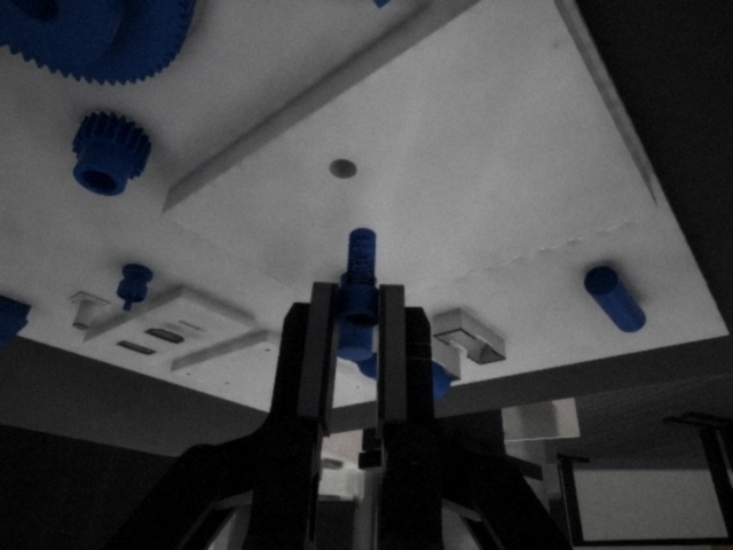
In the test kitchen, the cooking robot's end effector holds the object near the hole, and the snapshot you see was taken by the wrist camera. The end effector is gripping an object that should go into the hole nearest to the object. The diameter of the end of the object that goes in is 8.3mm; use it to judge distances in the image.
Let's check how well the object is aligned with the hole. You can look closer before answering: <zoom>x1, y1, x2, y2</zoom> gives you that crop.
<zoom>270, 120, 500, 350</zoom>
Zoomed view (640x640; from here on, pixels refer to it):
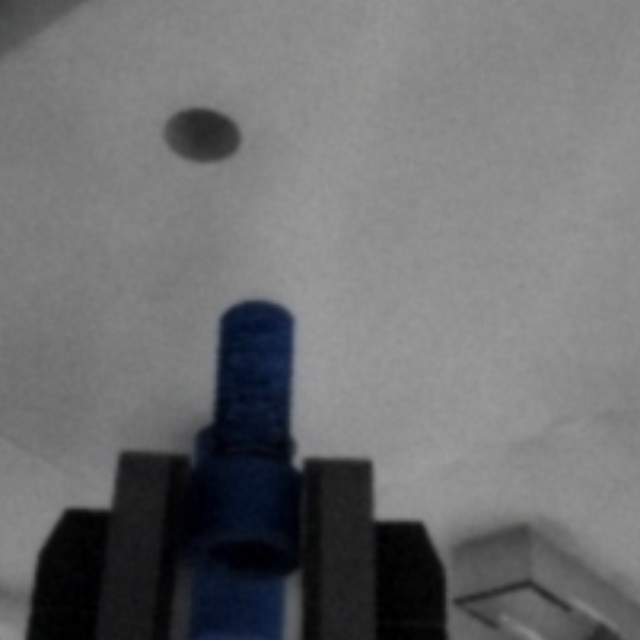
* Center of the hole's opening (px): (201, 137)
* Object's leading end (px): (257, 319)
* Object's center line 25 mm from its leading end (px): (243, 523)
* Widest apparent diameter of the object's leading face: 75 px
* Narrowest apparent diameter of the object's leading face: 42 px
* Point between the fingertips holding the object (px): (244, 559)
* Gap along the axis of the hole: 24.0 mm
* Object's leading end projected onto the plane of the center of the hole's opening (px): (267, 153)

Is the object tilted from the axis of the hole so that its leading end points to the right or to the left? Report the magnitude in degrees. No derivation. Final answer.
Right, 0.2 deg

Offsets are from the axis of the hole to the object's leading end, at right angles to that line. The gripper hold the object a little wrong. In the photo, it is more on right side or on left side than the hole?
Right side

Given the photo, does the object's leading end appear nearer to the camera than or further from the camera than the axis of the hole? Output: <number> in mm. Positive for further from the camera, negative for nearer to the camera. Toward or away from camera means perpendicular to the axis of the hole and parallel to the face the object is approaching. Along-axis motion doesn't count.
1.9

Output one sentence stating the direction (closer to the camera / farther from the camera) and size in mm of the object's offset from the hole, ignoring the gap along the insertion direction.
The object is 1.9 mm farther from the camera.
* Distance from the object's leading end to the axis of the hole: 8.2 mm
